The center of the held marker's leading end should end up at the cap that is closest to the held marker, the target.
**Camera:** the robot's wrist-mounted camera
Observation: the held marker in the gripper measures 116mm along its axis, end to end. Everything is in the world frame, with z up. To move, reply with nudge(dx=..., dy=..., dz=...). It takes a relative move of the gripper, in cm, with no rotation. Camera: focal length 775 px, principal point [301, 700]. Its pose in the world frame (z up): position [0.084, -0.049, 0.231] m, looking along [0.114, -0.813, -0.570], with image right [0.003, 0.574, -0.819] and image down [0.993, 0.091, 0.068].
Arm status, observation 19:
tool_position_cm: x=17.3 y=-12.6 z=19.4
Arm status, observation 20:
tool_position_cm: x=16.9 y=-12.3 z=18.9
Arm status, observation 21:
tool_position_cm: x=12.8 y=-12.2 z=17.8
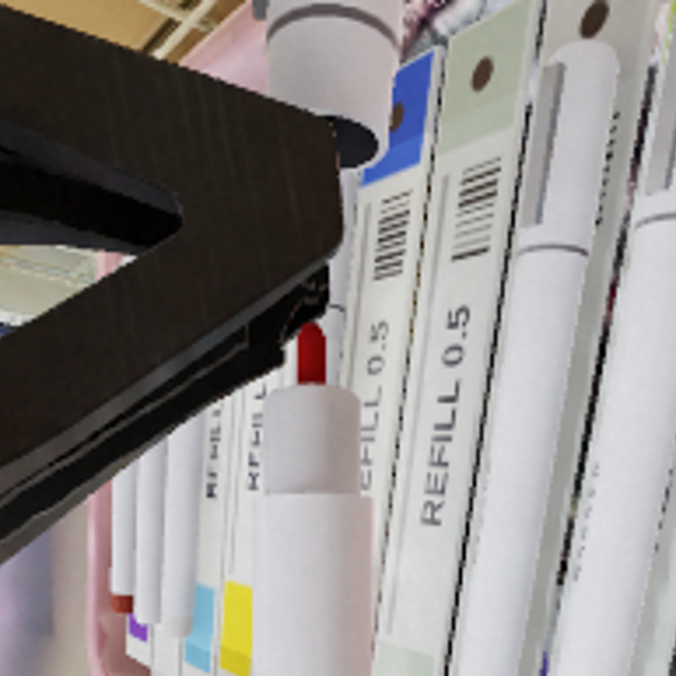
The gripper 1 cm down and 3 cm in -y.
nudge(dx=0.0, dy=-3.0, dz=-1.0)
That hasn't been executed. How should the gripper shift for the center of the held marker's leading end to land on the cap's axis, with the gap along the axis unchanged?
nudge(dx=0.0, dy=-0.5, dz=-0.4)
